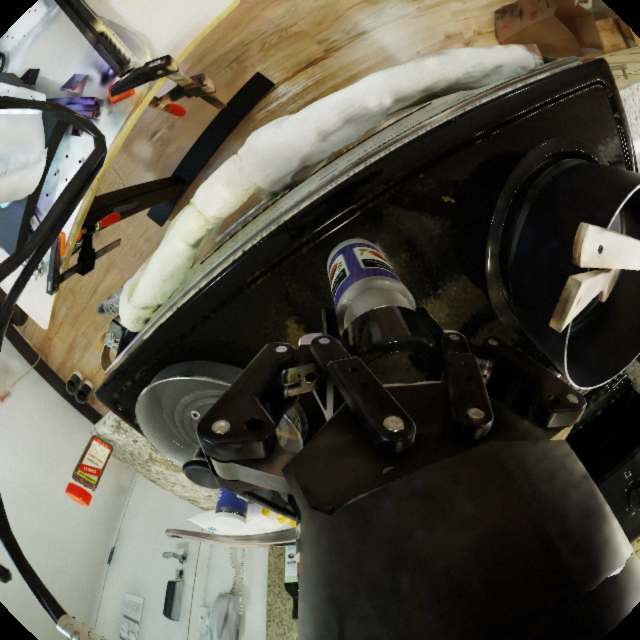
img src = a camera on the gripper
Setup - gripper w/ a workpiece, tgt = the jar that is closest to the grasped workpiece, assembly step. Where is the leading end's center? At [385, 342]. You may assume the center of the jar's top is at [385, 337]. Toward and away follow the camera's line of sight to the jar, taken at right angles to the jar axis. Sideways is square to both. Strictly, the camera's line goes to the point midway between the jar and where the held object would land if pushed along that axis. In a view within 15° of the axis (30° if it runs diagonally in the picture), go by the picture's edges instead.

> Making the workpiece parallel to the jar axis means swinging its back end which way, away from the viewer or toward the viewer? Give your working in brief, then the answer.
Leading end at [385, 342]
20 mm back along its center line: [393, 373]
If it were straight, that would be at [394, 369]
The difference has a component of 3.8 px away from the viewer
At about 1.63 px/mm, that's 3.8 / 1.63 = 2.3 mm
Its back end leans asin(2.3 / 20) = 7° that way, so its leading end points toward the viewer
So: Toward

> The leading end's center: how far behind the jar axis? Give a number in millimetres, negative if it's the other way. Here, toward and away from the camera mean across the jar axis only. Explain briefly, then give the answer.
Leading end at [385, 342], jar at [385, 337]
Gap along the axis ≈ 7.5 mm
Pushed straight on, it lands at [381, 334]
Its miss has a component of 4.4 px toward the viewer
Scale that way ≈ 1.56 px/mm
Offset = 4.4 / 1.56 = 2.8 mm
So: -2.8

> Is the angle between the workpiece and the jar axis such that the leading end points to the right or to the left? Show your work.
Leading end at [385, 342]
20 mm back along its center line: [393, 373]
If it were straight, that would be at [394, 369]
The difference has a component of 2.8 px to the left
At about 2.27 px/mm, that's 2.8 / 2.27 = 1.2 mm
Its back end leans asin(1.2 / 20) = 3° that way, so its leading end points to the right
So: Right

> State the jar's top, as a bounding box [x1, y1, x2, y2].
[348, 304, 420, 366]

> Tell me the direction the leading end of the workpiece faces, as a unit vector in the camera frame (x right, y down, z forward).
[-0.03, -0.62, 0.78]

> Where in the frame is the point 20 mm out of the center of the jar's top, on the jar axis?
[394, 362]

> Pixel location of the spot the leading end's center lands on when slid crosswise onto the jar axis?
[388, 346]
